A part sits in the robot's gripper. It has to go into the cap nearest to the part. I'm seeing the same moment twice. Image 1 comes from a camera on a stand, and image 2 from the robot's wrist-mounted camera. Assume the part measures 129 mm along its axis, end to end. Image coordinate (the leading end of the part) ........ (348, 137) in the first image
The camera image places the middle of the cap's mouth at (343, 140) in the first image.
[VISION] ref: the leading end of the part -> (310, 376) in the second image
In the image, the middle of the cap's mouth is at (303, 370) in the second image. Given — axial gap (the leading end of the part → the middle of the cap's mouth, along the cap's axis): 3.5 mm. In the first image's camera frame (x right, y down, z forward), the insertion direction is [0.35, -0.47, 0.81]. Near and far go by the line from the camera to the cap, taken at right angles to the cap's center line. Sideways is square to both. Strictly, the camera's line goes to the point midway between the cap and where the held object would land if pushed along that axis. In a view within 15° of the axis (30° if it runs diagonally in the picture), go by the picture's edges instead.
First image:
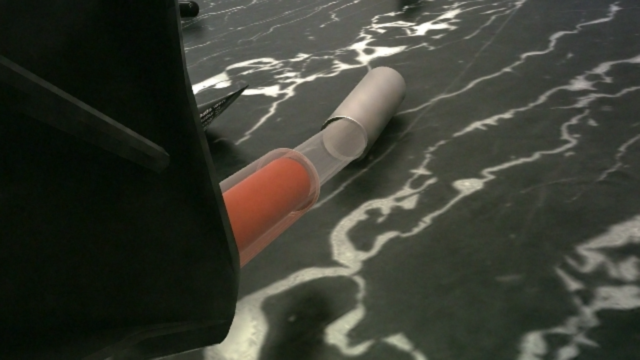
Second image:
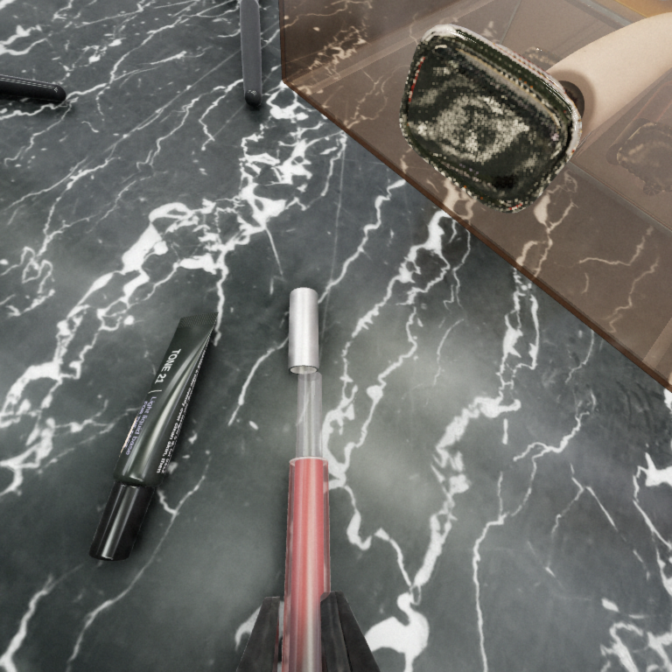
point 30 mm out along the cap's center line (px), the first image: (302, 195)
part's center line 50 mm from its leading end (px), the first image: (259, 202)
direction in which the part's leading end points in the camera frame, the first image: [0.39, -0.31, 0.87]
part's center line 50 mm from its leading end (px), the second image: (308, 498)
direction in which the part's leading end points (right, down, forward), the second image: [-0.03, -0.84, 0.54]
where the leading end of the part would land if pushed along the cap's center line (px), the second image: (310, 368)
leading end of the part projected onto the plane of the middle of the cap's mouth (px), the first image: (352, 132)

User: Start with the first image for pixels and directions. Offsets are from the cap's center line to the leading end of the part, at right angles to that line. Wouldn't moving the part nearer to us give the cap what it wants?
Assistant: No

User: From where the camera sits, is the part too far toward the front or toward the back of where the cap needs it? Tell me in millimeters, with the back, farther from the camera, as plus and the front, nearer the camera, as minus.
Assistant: -3.8 mm

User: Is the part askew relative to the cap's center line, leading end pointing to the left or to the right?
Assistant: right

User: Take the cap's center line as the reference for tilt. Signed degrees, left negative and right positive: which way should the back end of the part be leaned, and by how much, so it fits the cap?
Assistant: +7°

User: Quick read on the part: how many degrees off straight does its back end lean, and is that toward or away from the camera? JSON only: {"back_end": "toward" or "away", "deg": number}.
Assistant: {"back_end": "toward", "deg": 7}

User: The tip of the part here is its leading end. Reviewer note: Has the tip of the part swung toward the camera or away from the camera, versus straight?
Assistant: The tip has swung 7° away from the camera.

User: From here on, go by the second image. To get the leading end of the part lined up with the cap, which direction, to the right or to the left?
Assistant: left
